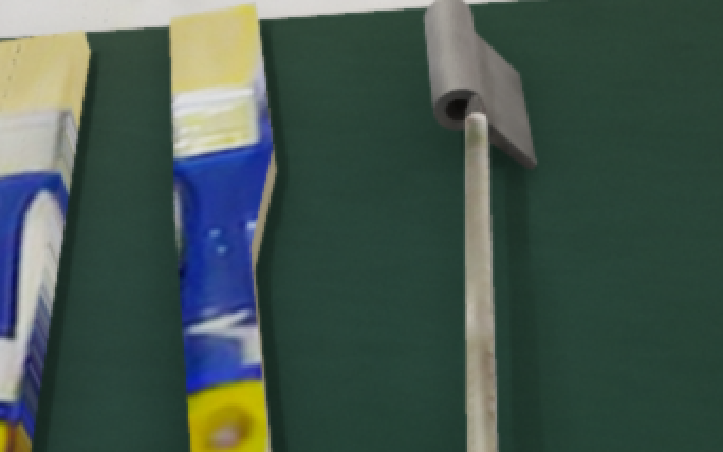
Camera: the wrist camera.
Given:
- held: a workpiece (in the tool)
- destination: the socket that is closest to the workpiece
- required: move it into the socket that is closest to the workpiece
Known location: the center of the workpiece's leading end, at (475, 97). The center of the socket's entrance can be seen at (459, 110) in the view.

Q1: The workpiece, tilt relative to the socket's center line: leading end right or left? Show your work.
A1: Leading end at (475, 97)
50 mm back along its center line: (480, 231)
If it were straight, that would be at (494, 230)
The difference has a component of 14.0 px left
At about 4.29 px/mm, that's 14.0 / 4.29 = 3.3 mm
Its rear end leans asin(3.3 / 50) = 4° that way, so its leading end points right
Final answer: Right
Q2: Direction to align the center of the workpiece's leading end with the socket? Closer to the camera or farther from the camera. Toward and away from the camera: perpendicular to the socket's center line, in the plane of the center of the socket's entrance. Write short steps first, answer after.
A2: Leading end at (475, 97), socket at (459, 110)
Gap along the axis ≈ 2.6 mm
Pushed straight in, it lands at (475, 91)
Its miss has a component of 16.1 px closer to the camera
Scale that way ≈ 2.96 px/mm
Offset = 16.1 / 2.96 = 5.4 mm
Final answer: Farther
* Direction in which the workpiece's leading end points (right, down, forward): [0.05, -0.78, 0.63]
